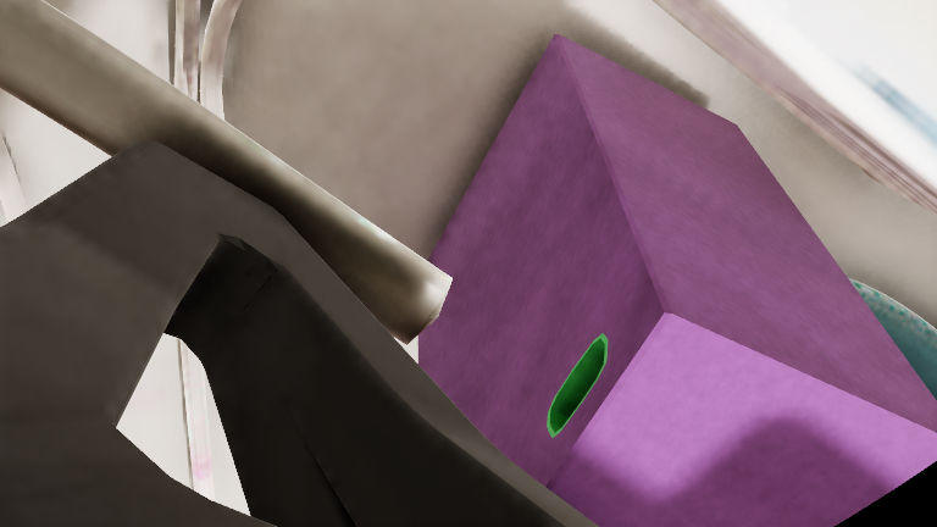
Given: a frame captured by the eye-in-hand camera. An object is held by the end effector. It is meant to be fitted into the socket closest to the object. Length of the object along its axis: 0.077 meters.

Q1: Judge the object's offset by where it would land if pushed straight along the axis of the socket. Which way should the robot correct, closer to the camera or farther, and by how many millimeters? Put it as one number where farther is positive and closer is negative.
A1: +1 mm
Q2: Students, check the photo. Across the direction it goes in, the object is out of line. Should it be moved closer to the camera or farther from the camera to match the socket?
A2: Farther
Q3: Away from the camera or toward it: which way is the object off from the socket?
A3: toward
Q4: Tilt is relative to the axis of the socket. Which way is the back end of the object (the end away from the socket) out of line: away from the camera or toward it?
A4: Away from the camera
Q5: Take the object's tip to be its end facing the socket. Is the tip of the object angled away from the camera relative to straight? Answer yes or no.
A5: no
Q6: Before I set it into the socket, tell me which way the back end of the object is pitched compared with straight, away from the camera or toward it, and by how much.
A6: Away from the camera by 8°
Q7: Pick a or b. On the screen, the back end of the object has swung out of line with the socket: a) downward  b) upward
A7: b
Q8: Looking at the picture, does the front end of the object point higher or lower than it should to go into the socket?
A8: lower
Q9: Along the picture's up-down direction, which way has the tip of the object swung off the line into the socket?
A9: Downward
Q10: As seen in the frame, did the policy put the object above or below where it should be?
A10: Above
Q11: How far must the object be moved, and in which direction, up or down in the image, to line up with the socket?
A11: 1 mm down
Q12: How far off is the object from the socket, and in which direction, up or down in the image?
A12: 1 mm up
